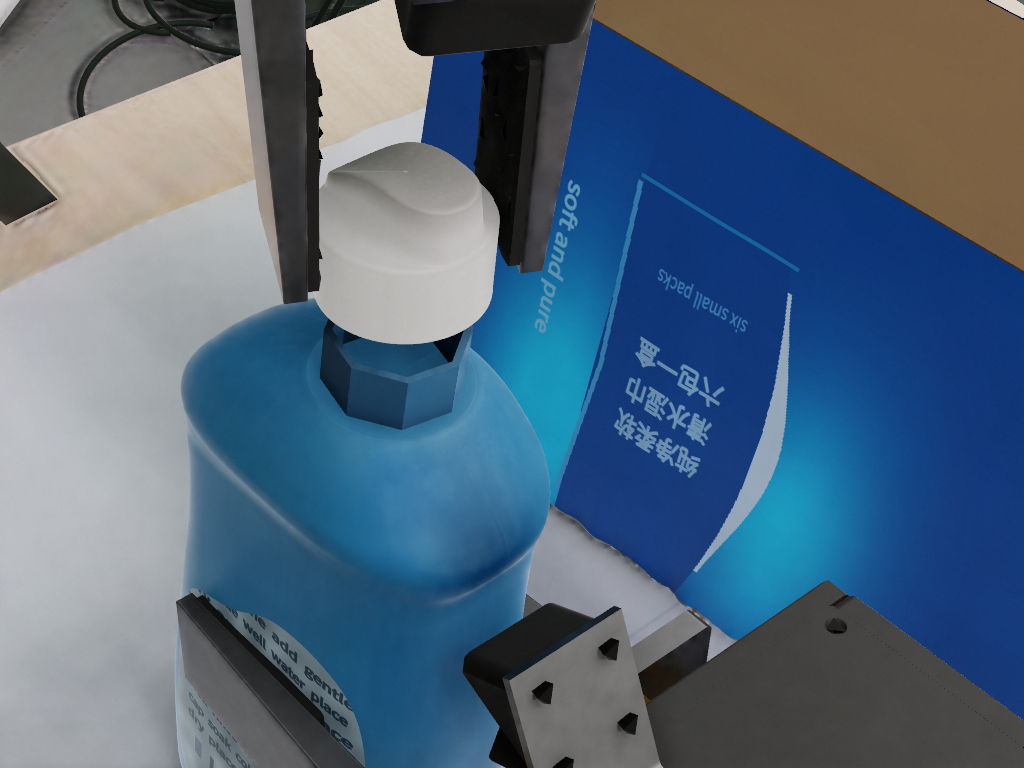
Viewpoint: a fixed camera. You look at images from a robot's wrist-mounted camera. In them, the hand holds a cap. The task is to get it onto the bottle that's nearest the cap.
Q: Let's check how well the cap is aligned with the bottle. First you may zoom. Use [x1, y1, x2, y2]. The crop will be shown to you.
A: [110, 70, 510, 470]
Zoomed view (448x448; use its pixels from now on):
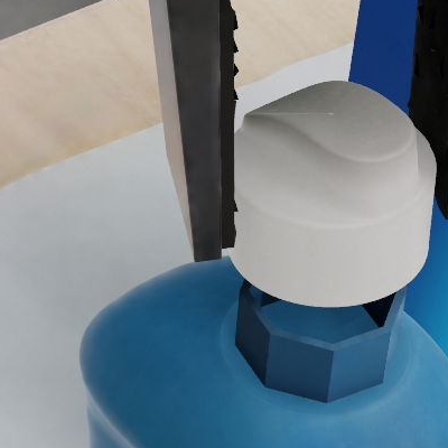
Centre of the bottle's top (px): (324, 288)
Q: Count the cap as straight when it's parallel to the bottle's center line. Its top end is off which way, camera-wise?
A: Away from the camera.
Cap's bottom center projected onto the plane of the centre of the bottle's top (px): (323, 276)
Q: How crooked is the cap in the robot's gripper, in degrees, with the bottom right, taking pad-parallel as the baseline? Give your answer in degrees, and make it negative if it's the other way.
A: 0
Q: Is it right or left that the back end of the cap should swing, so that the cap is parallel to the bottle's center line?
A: Right
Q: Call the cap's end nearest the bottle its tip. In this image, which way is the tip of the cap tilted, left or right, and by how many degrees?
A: Right, 5 degrees
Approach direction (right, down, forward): [-0.14, 0.68, 0.72]
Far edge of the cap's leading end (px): (336, 179)
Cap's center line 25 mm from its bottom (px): (331, 110)
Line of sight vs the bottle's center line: 45°
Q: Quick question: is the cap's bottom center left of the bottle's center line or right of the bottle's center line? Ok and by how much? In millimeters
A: Left, 0.3 mm
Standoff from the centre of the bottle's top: 7.8 mm
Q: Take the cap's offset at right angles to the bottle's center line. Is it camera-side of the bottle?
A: No.
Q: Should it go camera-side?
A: Yes.
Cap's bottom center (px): (328, 240)
